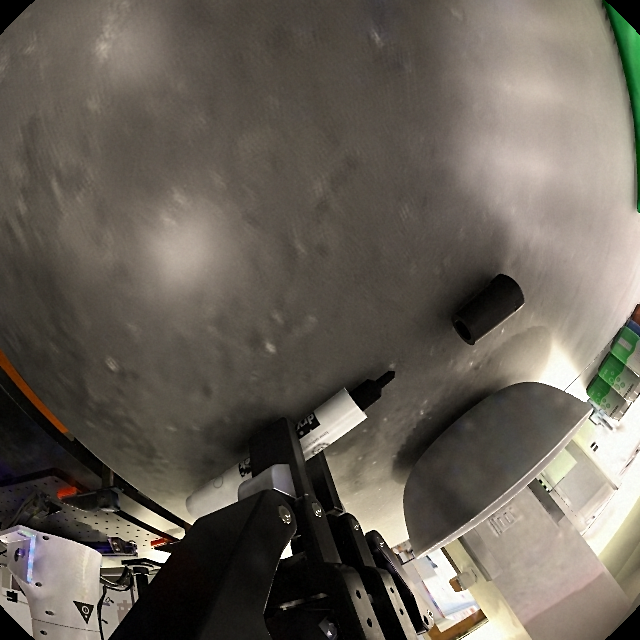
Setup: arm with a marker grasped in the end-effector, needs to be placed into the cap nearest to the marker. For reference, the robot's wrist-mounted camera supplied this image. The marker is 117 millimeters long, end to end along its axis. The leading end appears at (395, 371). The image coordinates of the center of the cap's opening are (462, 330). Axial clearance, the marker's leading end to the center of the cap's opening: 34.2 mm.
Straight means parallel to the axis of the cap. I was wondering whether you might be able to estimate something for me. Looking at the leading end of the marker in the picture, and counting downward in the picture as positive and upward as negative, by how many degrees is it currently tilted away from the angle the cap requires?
-5°
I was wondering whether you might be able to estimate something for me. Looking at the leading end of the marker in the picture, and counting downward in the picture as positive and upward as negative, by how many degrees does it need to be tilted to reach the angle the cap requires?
+5°
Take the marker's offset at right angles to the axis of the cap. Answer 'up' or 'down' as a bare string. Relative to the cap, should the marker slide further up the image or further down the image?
down
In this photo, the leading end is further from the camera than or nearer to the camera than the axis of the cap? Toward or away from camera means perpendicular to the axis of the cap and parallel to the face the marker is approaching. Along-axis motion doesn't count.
further
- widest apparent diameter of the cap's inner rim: 24 px
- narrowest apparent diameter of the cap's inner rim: 9 px
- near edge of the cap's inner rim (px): (466, 327)
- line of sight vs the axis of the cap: 69°
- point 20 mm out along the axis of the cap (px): (427, 357)
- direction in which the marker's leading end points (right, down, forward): [0.79, -0.61, 0.03]
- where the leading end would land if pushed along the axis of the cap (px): (457, 325)
